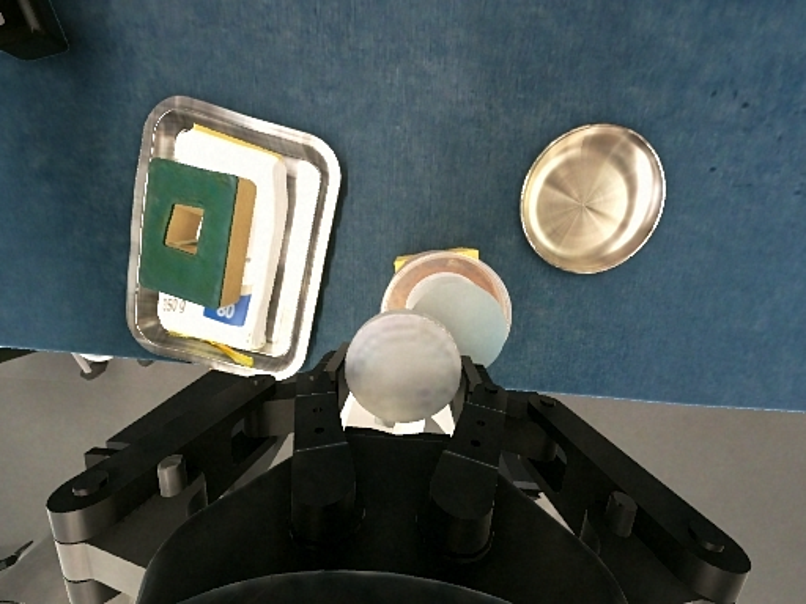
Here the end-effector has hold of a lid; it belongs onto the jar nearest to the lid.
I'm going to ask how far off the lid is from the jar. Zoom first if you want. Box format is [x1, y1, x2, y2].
[220, 210, 520, 510]
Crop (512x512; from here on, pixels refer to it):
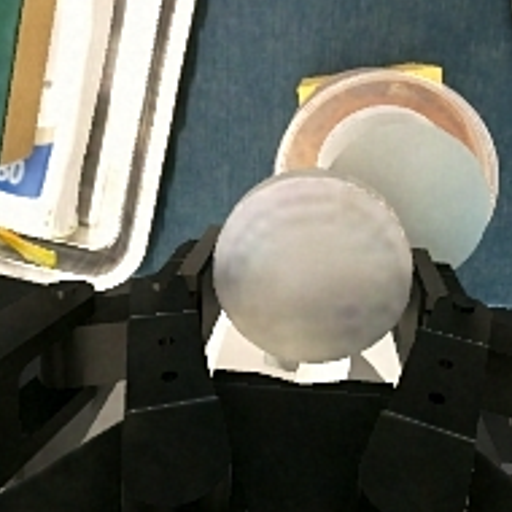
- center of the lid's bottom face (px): [313, 258]
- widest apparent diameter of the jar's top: 173 px
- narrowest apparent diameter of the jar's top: 162 px
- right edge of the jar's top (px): [489, 187]
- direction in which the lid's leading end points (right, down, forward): [0.03, -0.20, 0.98]
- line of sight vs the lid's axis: 23.0°
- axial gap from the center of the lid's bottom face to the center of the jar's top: 4.4 mm
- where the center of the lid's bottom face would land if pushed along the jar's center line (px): [313, 252]
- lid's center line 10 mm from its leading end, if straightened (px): [313, 274]
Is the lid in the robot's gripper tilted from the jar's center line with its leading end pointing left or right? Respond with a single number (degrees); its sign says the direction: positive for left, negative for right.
-1.4
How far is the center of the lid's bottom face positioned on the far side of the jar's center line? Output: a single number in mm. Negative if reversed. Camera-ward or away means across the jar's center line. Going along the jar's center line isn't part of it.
+6.7
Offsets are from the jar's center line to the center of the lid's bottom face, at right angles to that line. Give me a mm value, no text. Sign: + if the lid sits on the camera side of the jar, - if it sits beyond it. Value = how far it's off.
-6.7
